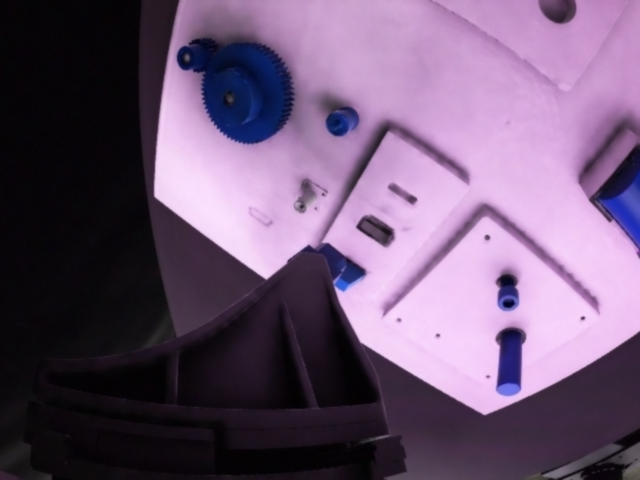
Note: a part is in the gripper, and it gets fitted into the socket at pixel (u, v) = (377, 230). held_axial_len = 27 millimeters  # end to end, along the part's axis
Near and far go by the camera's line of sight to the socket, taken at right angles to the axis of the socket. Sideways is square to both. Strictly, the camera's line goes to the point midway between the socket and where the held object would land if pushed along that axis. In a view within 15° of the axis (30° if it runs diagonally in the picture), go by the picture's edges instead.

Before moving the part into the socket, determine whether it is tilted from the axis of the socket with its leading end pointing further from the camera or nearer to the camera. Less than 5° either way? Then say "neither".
neither
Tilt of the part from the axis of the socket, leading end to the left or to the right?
Right
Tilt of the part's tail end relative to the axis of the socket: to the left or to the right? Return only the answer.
Left
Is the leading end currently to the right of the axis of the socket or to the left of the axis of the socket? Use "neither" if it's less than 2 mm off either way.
Left
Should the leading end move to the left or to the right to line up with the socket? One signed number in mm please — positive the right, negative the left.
13.1
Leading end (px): (333, 255)
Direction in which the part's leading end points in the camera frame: [0.56, -0.42, 0.71]
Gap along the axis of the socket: 33.0 mm
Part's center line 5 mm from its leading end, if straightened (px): (329, 261)
